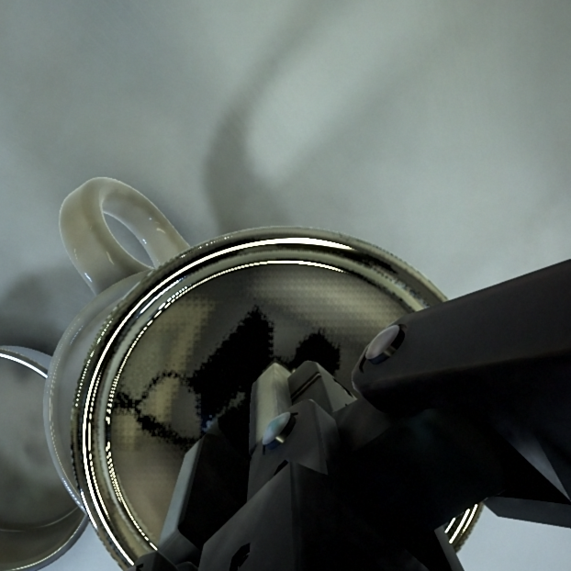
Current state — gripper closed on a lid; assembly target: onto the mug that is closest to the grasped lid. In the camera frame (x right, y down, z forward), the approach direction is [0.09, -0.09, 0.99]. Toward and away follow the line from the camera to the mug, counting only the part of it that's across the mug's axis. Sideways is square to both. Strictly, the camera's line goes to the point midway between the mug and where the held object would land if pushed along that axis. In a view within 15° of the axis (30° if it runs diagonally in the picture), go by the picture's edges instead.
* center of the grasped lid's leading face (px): [285, 436]
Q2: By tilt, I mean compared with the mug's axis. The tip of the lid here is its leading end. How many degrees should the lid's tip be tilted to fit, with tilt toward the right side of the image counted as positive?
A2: 6°
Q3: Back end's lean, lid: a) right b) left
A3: a
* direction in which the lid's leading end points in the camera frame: [-0.02, -0.10, 0.99]
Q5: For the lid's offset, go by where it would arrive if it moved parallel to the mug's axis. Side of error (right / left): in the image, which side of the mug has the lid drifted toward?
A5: Right
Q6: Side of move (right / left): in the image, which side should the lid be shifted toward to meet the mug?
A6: Left
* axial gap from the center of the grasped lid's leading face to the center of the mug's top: 15.1 mm
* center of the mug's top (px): [189, 420]
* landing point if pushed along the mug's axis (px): [290, 415]
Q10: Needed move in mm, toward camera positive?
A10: -13.2 mm
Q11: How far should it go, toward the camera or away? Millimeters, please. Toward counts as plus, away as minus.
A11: -13.2 mm
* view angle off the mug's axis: 24°
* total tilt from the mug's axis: 6°
